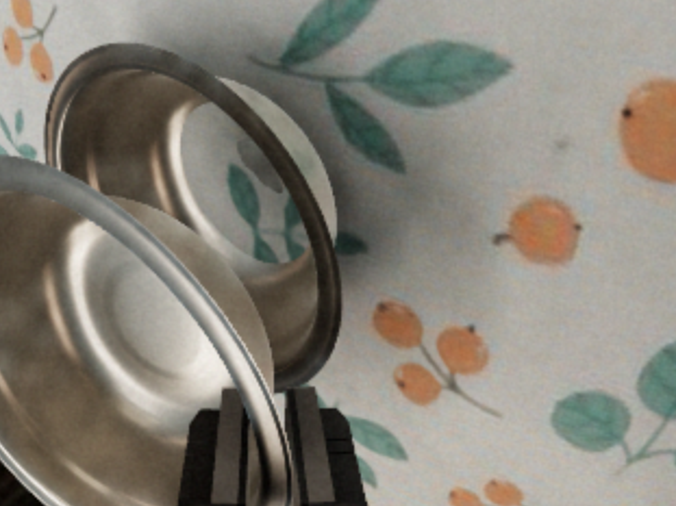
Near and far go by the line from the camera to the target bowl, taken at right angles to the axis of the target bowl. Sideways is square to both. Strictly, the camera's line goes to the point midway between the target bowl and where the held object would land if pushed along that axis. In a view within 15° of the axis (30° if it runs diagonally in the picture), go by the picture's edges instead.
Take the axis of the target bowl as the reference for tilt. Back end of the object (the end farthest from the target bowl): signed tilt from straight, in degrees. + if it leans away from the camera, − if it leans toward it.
-13°

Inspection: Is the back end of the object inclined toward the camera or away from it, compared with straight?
The back end is inclined 13° toward the camera.

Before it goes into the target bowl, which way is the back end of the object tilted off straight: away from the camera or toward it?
The back end is tilted 13° toward the camera.

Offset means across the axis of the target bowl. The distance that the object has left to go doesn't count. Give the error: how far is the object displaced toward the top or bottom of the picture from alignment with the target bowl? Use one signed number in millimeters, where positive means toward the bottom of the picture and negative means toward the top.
+20 mm
